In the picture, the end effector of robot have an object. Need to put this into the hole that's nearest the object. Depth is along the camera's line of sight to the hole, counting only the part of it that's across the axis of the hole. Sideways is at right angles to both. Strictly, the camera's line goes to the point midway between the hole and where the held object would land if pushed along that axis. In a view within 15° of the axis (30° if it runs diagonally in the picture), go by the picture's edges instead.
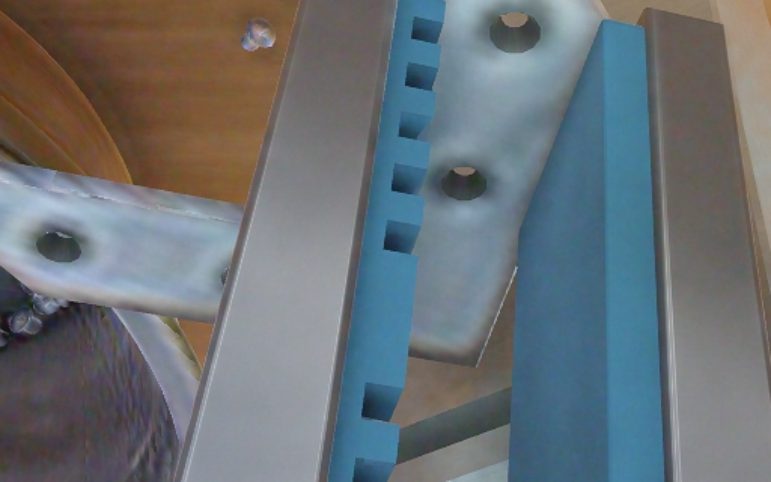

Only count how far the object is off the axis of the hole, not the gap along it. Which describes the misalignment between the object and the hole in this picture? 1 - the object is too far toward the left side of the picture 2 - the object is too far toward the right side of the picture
2
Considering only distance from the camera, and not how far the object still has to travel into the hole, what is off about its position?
It is too far from the camera
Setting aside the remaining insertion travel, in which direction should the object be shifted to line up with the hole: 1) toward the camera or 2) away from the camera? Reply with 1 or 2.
1
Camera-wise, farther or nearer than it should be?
Farther
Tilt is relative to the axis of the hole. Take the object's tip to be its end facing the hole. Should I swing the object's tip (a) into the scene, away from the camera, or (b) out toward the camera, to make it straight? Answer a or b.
b
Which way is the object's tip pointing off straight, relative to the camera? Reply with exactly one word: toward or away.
away
